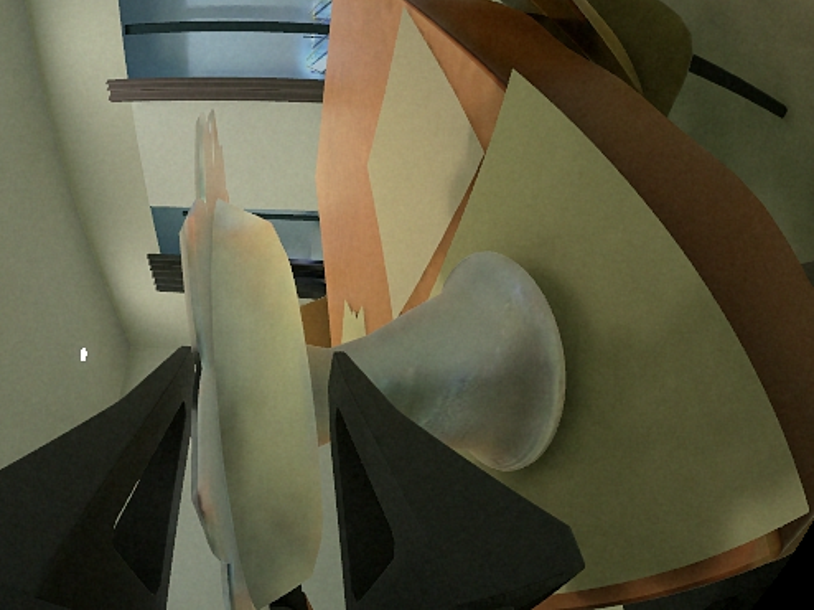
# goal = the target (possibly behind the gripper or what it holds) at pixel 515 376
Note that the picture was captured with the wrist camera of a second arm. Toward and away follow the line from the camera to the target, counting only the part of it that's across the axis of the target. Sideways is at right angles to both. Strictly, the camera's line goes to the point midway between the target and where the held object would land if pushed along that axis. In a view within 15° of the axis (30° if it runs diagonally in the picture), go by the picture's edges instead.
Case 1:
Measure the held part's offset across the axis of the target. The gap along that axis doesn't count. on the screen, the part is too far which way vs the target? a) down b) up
b

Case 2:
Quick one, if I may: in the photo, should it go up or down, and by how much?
Down, 11 mm

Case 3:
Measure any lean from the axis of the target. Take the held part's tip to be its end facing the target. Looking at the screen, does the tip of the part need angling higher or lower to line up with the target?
Lower

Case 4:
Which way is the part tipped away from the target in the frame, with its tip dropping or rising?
rising

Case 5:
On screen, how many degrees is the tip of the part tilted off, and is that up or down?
7°, up

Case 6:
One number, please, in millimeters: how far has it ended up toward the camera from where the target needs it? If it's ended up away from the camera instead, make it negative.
-7 mm

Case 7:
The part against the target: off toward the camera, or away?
away

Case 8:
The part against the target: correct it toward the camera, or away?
toward the camera

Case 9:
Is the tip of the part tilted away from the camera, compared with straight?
Yes

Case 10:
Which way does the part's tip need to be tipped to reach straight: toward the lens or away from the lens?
Toward the lens, by 2°.
